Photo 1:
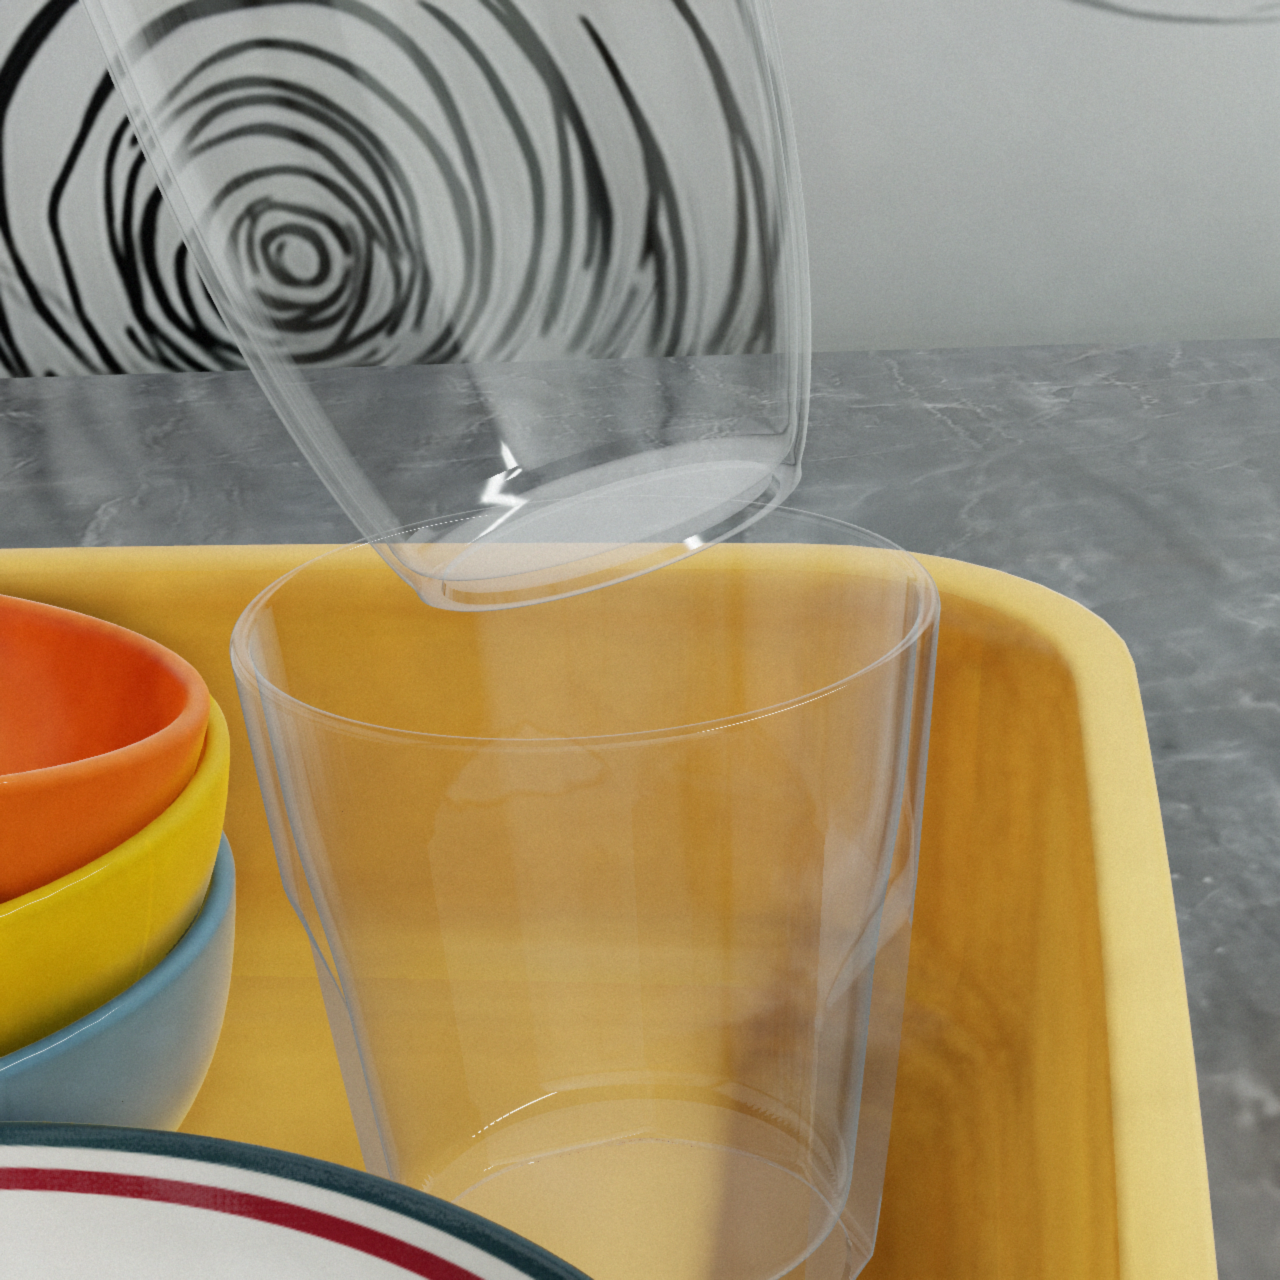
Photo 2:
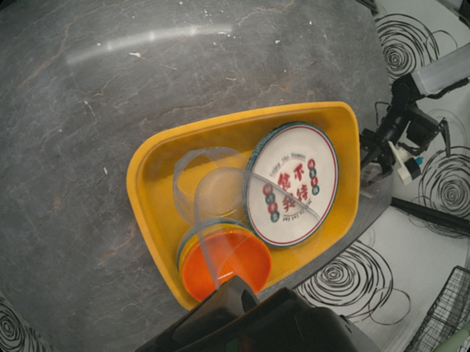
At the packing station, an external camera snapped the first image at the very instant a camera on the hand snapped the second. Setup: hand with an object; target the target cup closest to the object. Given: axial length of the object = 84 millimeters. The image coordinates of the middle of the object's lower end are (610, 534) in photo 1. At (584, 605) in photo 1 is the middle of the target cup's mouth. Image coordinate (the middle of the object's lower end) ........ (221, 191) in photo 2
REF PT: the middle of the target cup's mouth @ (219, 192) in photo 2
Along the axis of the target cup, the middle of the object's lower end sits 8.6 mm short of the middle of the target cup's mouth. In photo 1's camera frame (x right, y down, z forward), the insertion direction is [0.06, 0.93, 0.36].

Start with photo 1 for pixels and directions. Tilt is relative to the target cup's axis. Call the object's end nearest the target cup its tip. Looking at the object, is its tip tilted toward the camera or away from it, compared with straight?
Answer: toward
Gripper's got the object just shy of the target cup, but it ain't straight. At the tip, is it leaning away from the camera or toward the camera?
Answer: Toward
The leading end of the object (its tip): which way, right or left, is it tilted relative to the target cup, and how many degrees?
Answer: Right, 14°
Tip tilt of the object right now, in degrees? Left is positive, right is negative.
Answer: -14°
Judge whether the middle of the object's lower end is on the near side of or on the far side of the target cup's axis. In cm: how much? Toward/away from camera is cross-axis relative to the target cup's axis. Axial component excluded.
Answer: 0.0 cm
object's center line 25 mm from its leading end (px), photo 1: (543, 332)
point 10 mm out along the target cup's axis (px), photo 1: (578, 524)
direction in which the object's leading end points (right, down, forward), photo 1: [0.30, 0.91, 0.27]
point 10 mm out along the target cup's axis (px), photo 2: (223, 195)
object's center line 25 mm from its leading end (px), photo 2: (233, 207)
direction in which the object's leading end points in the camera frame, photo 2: [-0.42, -0.44, 0.80]
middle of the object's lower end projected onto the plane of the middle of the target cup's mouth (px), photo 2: (217, 188)
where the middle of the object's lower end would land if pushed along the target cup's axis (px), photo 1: (614, 603)
